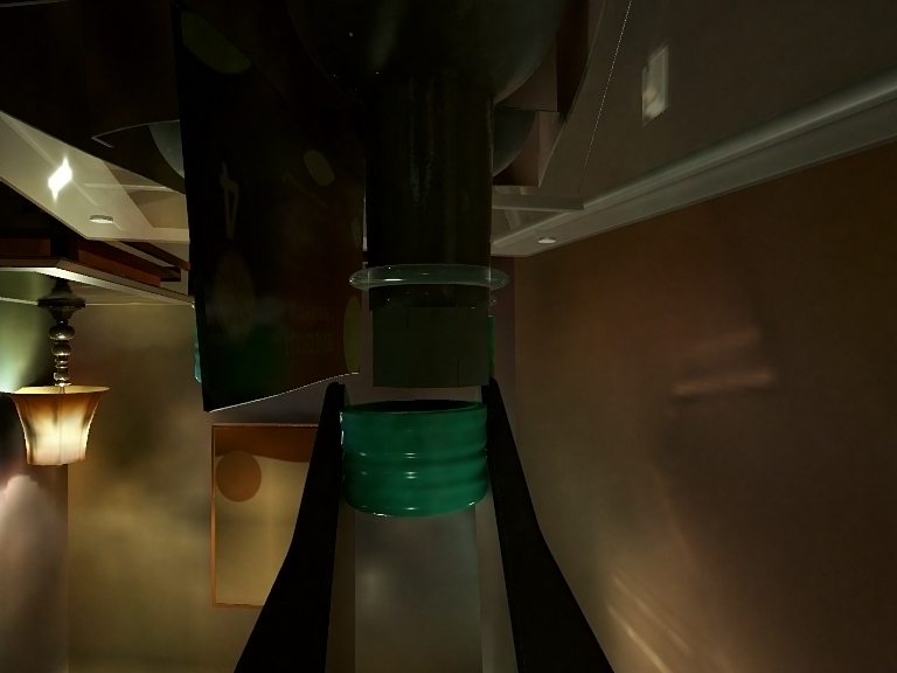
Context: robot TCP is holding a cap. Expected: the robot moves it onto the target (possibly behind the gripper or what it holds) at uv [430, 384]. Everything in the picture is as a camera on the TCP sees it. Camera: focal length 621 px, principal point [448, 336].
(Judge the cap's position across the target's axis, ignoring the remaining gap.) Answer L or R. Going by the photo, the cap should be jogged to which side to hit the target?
R
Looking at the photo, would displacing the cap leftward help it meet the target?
No
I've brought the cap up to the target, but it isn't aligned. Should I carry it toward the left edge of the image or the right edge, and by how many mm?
The right edge, 2.9 mm
